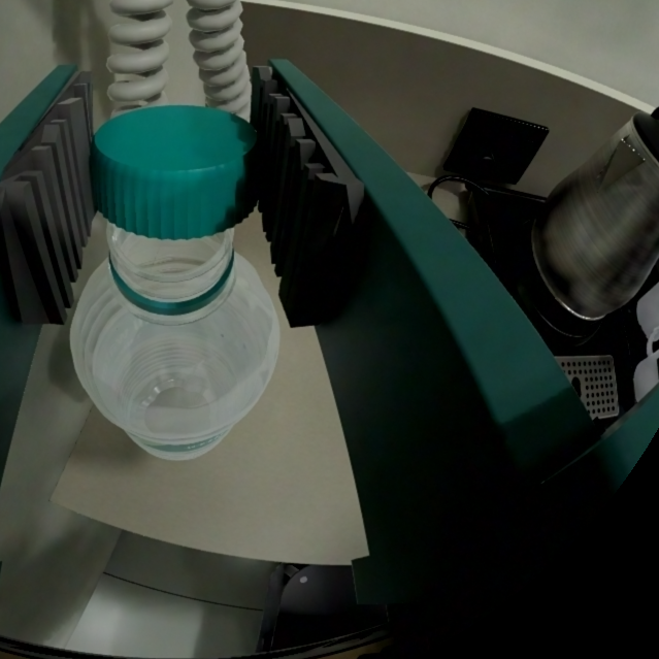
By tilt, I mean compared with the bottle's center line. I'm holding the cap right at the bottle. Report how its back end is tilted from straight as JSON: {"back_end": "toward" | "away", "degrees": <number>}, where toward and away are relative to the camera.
{"back_end": "away", "degrees": 18}
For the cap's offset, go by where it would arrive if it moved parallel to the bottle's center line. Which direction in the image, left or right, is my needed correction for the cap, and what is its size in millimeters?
Left, 1.6 mm
